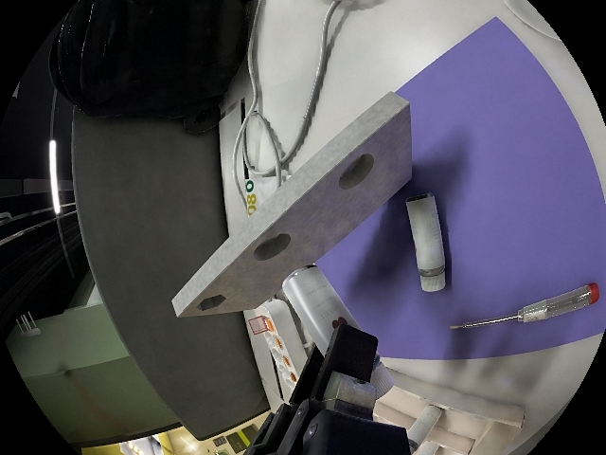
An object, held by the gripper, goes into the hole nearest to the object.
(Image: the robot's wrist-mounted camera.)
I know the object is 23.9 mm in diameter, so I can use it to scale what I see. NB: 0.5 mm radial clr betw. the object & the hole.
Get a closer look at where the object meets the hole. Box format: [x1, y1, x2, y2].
[240, 200, 400, 360]
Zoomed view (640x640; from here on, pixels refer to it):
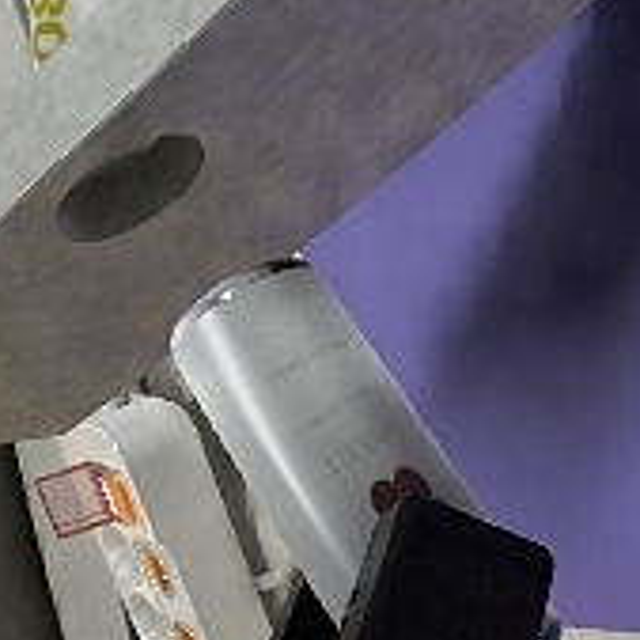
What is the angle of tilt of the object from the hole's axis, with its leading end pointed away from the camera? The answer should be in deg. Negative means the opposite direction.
5
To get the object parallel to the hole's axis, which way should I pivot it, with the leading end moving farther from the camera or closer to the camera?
closer
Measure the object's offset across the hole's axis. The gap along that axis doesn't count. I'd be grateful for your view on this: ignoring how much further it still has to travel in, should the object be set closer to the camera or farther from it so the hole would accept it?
closer
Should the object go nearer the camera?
Yes
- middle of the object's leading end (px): x=239, y=304
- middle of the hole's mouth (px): x=131, y=191
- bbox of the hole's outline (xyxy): [53, 133, 204, 242]
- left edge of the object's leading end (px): x=169, y=346
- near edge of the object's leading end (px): x=223, y=276
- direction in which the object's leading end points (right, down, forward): [-0.50, -0.70, 0.51]
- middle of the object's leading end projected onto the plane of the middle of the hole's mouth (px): x=164, y=187
